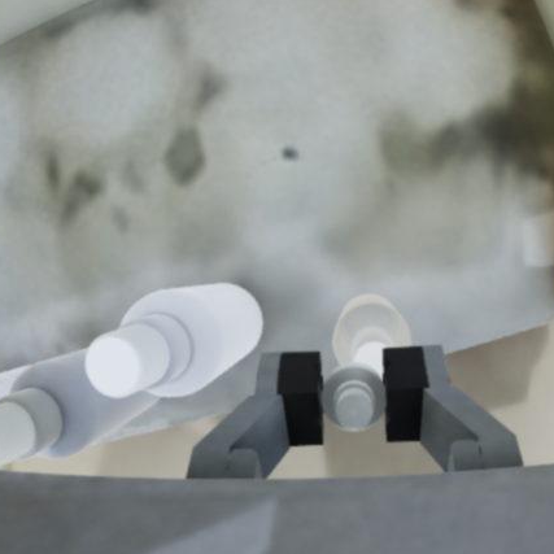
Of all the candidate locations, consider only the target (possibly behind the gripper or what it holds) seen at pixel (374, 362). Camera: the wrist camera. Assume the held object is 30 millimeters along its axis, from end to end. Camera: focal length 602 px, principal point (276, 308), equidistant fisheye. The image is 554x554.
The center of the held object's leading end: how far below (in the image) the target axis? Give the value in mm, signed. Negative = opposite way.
7.1
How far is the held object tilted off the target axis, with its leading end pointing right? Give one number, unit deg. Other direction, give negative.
-1
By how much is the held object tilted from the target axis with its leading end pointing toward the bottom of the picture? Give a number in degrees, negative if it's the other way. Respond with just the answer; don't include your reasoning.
4
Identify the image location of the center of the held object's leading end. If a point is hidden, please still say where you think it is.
(353, 391)
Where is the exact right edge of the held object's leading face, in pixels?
(384, 392)
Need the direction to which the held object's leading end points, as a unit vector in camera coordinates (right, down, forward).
[0.12, 0.00, 0.99]
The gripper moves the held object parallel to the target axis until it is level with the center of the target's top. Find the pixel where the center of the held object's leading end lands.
(354, 388)
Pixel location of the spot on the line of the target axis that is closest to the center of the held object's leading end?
(375, 365)
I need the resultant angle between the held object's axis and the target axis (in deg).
4°
